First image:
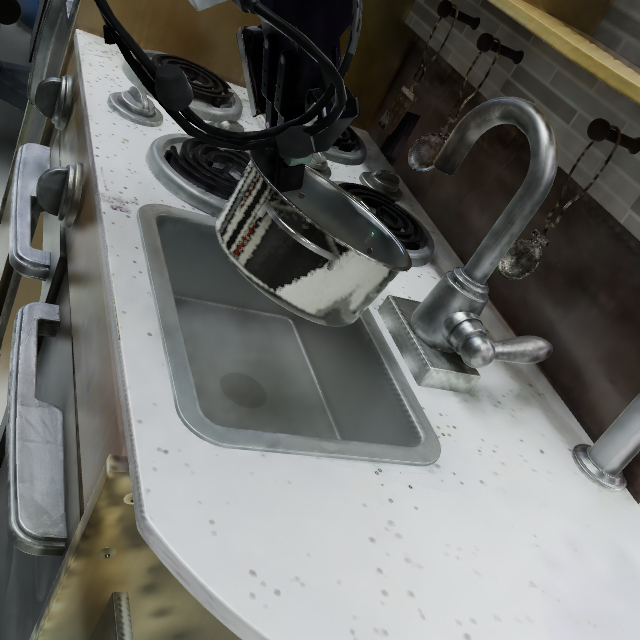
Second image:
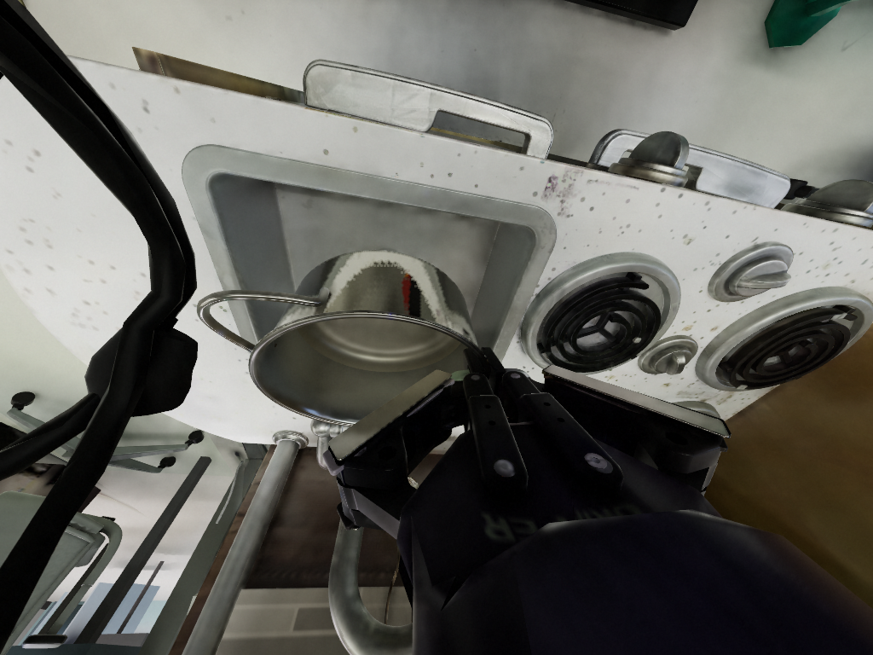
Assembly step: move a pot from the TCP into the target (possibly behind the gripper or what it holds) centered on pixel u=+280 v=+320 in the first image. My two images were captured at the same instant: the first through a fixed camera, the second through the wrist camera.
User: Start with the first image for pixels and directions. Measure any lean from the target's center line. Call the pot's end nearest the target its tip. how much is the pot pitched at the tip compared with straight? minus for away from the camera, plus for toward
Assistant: +9°
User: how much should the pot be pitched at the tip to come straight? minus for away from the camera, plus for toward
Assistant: -9°
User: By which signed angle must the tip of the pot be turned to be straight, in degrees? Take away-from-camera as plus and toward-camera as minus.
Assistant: +9°
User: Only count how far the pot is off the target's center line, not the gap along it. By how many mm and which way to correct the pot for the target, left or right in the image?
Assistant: 13.2 mm right
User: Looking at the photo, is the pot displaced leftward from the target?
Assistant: Yes
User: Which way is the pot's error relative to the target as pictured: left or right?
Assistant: Left
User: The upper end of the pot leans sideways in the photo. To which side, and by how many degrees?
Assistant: Right, 8°
